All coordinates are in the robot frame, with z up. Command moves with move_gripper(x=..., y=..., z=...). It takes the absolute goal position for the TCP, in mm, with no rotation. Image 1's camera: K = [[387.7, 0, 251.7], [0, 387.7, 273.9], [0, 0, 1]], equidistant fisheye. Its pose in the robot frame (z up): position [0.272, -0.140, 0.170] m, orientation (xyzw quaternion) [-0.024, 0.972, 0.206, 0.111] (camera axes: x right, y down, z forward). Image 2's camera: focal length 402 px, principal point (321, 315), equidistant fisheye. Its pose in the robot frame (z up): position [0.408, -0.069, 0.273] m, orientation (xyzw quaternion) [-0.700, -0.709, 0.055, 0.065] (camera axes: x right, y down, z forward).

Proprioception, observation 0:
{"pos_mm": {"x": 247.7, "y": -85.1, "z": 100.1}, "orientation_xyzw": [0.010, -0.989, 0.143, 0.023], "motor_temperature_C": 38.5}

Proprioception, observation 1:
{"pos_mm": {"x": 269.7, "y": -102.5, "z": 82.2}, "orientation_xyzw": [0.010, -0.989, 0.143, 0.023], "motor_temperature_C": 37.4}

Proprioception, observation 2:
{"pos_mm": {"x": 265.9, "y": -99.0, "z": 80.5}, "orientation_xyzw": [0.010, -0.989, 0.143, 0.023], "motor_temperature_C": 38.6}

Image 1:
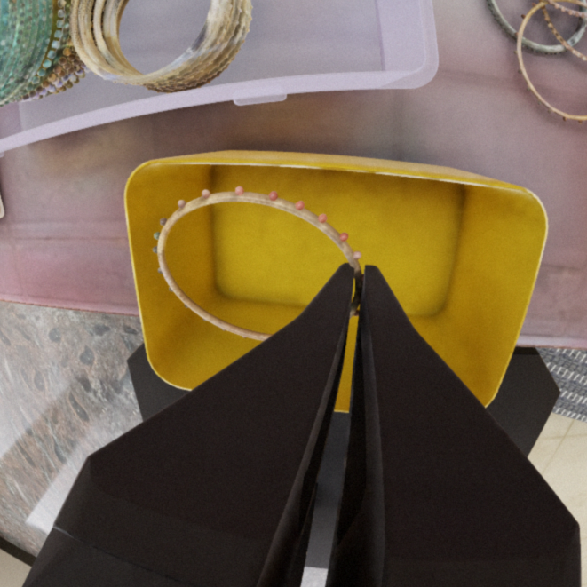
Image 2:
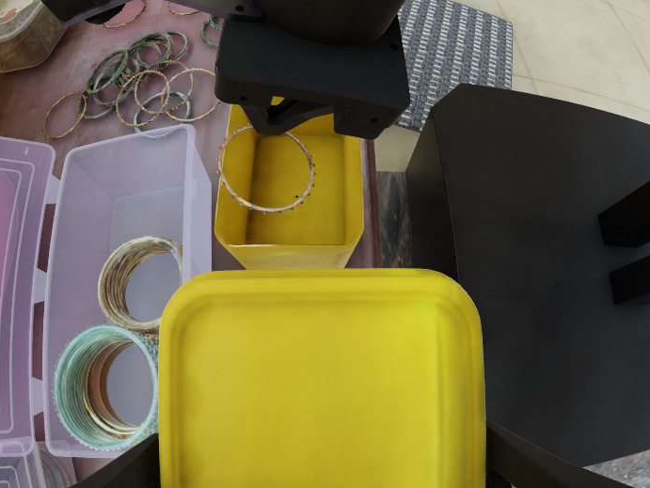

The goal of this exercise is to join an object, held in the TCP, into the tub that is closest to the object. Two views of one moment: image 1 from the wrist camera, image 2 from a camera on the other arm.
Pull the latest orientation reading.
[0.010, -0.989, 0.143, 0.023]
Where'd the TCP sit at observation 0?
{"x": 247.7, "y": -85.1, "z": 100.1}
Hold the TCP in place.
move_gripper(x=265.9, y=-99.0, z=80.5)
